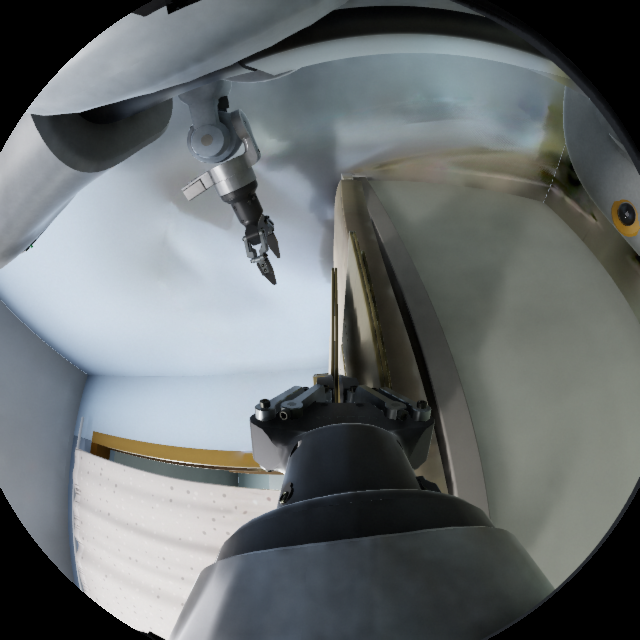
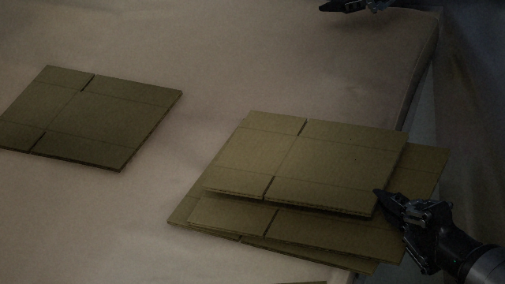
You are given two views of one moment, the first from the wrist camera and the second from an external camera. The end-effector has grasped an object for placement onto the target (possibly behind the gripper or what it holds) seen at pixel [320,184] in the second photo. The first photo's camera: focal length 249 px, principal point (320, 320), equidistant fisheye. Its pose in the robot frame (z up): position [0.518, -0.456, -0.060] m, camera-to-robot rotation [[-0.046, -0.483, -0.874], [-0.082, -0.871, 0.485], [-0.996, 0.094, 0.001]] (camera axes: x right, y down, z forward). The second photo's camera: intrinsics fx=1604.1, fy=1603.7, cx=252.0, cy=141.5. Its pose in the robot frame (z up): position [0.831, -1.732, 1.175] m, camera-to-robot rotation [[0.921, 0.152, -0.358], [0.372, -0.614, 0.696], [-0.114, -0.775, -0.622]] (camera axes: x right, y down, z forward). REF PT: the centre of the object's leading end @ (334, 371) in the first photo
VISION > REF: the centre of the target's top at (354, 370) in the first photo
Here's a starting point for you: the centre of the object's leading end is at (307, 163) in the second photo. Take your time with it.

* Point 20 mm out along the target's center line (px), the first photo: (339, 372)
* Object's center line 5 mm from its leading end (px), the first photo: (330, 371)
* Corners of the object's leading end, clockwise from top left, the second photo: (250, 113), (409, 137), (371, 218), (201, 190)
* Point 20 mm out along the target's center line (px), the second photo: (318, 172)
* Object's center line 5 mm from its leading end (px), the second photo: (307, 159)
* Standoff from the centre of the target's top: 25.0 mm
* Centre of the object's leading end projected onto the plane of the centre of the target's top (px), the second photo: (309, 178)
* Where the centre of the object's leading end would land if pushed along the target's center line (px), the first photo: (353, 369)
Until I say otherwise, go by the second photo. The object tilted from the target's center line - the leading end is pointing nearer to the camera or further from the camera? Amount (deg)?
5 deg nearer
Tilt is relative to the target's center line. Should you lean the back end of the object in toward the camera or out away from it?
toward
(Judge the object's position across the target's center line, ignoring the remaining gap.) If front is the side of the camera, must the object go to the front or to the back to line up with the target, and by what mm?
To the front, 14.0 mm.
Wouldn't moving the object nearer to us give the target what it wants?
Yes
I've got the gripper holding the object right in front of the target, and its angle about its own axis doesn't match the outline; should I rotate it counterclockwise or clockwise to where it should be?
Rotate it 3° clockwise.
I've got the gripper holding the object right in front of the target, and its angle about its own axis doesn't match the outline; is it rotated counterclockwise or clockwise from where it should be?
It's rotated 3° counterclockwise from where it should be.
